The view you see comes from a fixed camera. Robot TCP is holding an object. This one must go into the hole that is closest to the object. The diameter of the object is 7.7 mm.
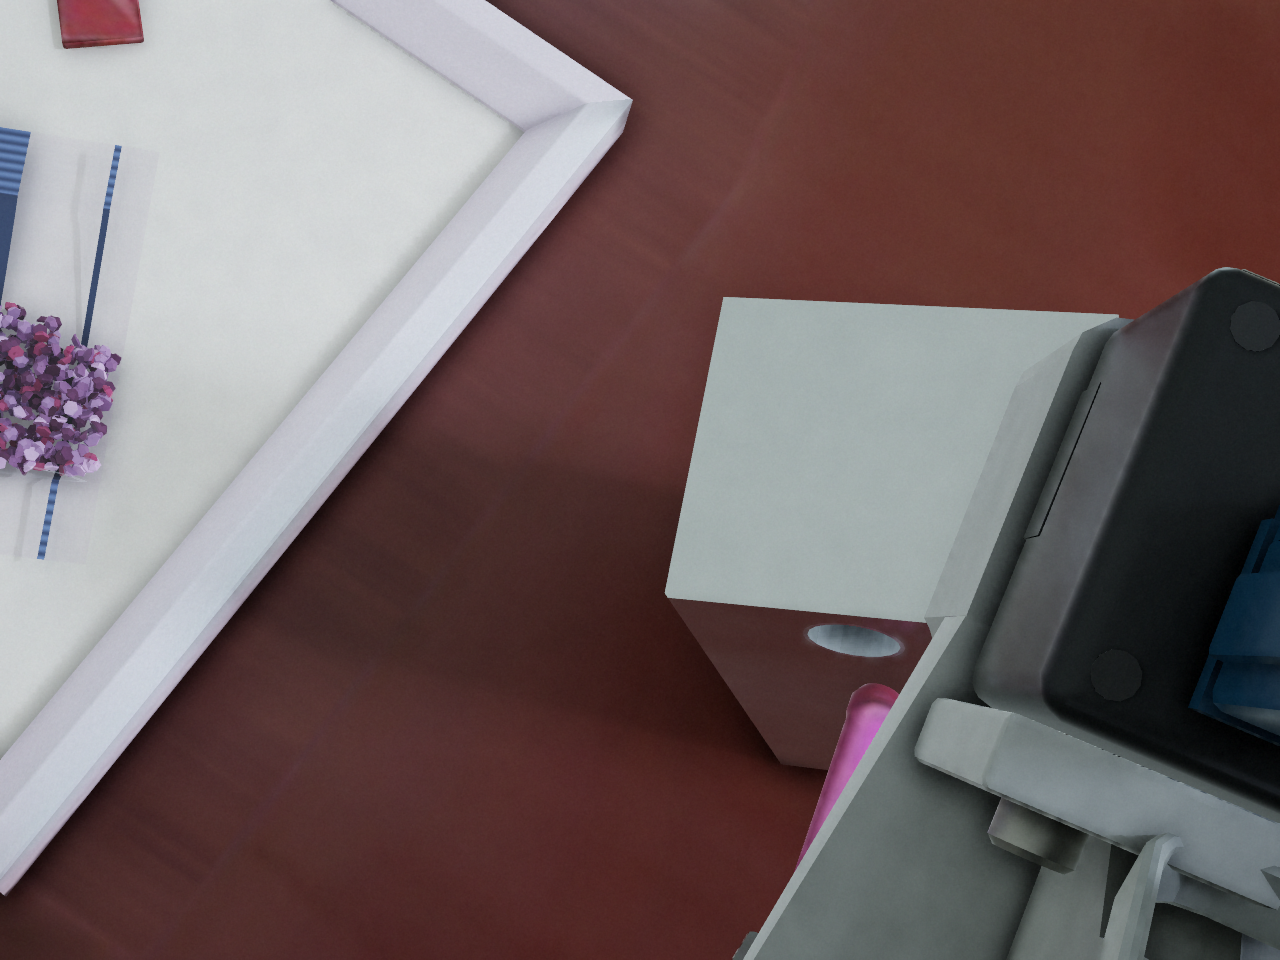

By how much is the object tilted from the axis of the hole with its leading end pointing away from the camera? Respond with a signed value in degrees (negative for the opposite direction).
13
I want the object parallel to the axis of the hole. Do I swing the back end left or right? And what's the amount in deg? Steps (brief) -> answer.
Leading end at [880, 695]
10 mm back along its center line: [861, 756]
If it were straight, that would be at [870, 764]
The difference has a component of 10.7 px left
At about 7.38 px/mm, that's 10.7 / 7.38 = 1.4 mm
Its back end leans asin(1.4 / 10) = 8° that way, so its leading end points right
Answer: right, 8°
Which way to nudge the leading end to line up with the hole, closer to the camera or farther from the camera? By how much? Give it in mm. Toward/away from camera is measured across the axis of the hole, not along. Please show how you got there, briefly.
Leading end at [880, 695], hole at [853, 640]
Gap along the axis ≈ 6.6 mm
Pushed straight in, it lands at [887, 650]
Its miss has a component of 4.3 px farther from the camera
Scale that way ≈ 2.2 px/mm
Offset = 4.3 / 2.2 = 2.0 mm
Answer: closer, 2.0 mm
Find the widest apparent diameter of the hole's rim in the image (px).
93 px
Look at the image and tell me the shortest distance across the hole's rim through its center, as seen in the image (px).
29 px
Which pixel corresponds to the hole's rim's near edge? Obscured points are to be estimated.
[855, 626]
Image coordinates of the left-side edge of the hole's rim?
[807, 633]
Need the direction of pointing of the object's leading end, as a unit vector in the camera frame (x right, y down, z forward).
[0.34, -0.76, 0.55]
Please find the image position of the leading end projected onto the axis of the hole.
[846, 685]
